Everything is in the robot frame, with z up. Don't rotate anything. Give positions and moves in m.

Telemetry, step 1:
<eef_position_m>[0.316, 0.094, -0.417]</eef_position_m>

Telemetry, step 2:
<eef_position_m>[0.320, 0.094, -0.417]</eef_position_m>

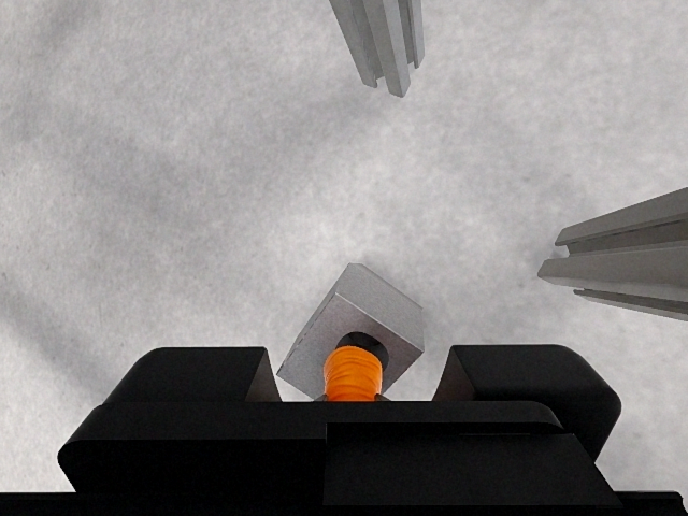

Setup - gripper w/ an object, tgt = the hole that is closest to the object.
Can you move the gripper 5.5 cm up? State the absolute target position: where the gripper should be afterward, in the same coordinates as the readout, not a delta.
[0.320, 0.094, -0.362]

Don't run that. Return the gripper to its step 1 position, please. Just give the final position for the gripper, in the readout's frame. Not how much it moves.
[0.316, 0.094, -0.417]
